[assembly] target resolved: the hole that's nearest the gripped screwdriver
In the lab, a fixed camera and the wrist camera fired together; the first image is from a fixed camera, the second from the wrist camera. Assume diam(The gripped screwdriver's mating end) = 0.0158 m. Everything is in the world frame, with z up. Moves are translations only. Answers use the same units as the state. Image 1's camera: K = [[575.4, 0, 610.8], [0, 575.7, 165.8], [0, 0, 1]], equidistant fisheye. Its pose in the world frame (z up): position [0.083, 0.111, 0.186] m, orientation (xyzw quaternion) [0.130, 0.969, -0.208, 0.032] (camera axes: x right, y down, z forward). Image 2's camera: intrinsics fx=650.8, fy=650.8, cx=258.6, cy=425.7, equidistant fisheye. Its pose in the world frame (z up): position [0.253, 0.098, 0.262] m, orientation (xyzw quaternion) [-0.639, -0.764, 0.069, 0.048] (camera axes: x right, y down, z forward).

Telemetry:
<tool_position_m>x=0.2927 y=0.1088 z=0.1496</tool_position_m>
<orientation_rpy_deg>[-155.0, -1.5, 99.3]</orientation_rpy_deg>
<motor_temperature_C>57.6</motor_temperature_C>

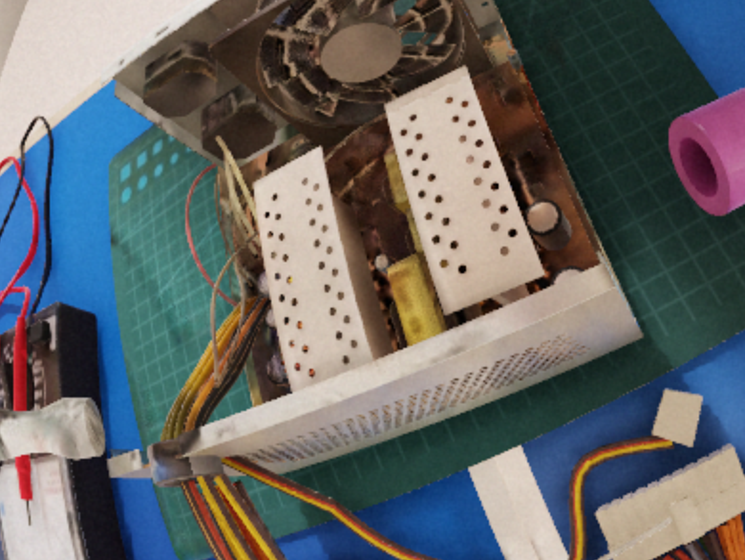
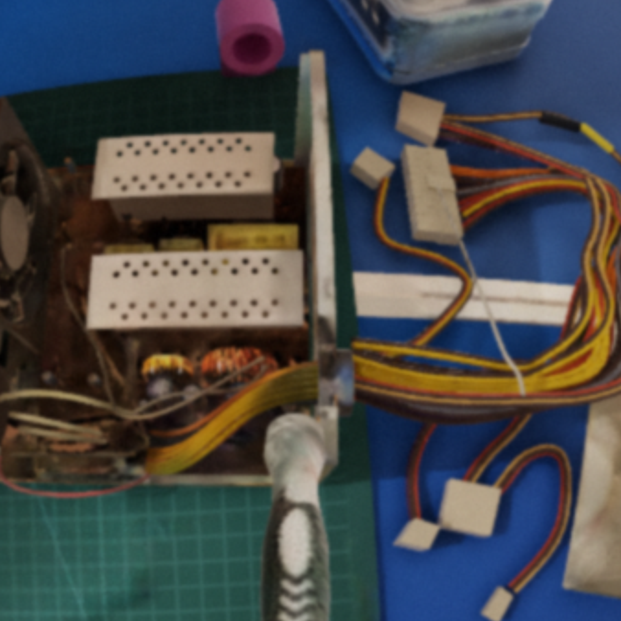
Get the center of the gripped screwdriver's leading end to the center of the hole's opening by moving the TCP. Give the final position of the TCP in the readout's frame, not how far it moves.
x=0.1304 y=0.0663 z=0.1103
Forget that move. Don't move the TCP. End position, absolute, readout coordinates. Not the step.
x=0.2927 y=0.1088 z=0.1496
